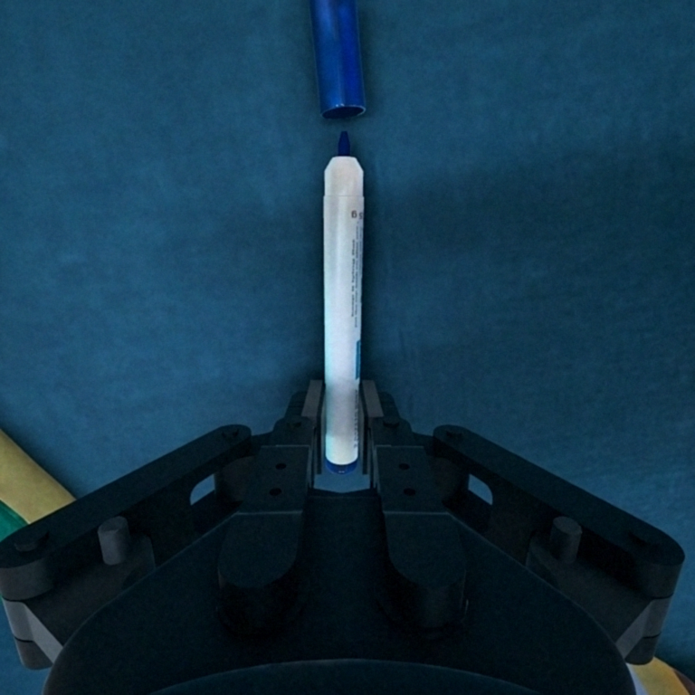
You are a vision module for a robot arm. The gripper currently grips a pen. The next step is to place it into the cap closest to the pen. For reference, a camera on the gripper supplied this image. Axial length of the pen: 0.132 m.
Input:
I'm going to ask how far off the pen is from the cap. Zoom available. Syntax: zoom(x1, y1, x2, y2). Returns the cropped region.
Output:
zoom(280, 90, 420, 230)
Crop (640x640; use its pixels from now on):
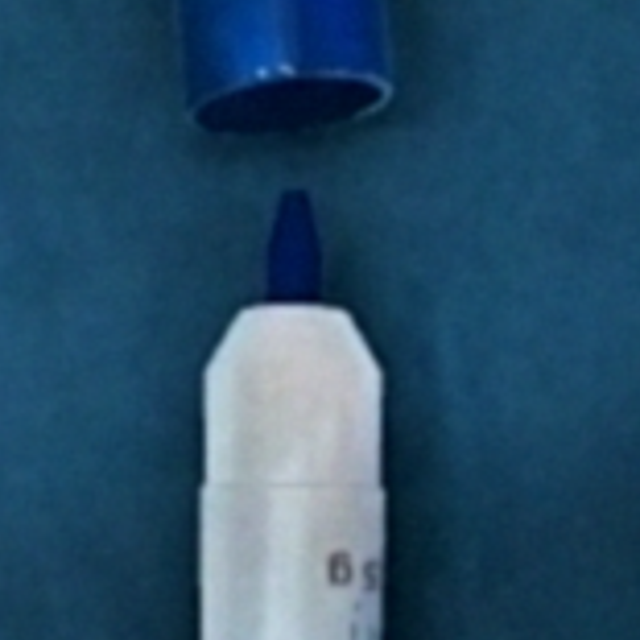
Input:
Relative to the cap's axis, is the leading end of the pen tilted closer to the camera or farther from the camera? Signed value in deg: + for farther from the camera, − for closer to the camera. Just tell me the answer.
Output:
0
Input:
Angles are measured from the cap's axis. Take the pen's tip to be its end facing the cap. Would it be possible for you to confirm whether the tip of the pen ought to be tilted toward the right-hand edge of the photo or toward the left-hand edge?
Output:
It ought to be tilted toward the left-hand edge.
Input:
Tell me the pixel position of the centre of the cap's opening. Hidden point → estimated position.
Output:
[289, 106]
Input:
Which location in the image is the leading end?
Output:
[294, 192]
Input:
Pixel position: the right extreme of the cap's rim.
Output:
[384, 94]
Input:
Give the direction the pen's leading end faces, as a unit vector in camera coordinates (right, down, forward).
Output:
[0.01, -0.95, -0.32]
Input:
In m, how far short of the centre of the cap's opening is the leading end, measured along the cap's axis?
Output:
0.005 m
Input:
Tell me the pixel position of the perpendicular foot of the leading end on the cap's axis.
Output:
[297, 192]
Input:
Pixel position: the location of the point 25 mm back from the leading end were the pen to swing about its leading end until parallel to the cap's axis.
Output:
[330, 554]
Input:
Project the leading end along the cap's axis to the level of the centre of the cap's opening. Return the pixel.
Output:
[286, 106]
